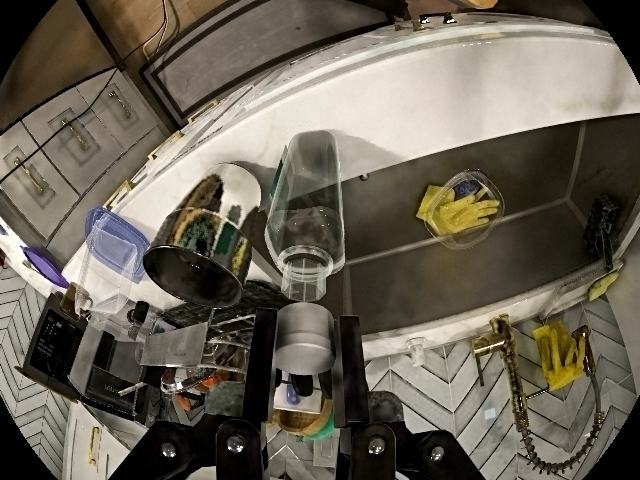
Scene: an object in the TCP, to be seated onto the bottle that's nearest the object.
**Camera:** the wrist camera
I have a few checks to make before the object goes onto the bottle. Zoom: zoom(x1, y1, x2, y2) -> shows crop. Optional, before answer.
zoom(250, 270, 380, 400)
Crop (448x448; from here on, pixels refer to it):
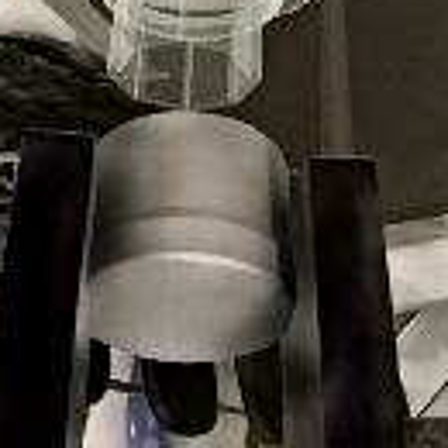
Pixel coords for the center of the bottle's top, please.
(183,77)
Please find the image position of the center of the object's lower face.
(187,175)
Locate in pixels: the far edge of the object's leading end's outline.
(184,231)
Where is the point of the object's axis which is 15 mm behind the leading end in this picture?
(185,286)
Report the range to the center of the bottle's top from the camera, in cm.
10.0 cm
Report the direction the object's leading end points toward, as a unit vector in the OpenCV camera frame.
[-0.03, -0.55, 0.84]
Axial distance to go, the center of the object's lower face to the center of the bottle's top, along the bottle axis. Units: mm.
10.6 mm
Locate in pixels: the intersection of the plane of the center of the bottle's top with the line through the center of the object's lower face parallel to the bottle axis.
(192,96)
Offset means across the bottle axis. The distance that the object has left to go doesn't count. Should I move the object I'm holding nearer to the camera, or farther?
I should move it nearer.
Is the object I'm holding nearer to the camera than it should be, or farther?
It's farther than it should be.
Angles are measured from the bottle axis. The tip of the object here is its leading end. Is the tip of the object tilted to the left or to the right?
The tip is tilted to the left.
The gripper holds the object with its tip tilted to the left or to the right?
The tip is tilted to the left.
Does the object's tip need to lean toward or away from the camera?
It needs to lean toward the camera.
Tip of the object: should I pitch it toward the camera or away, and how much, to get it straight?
Toward, 15°
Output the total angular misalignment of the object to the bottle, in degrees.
15°
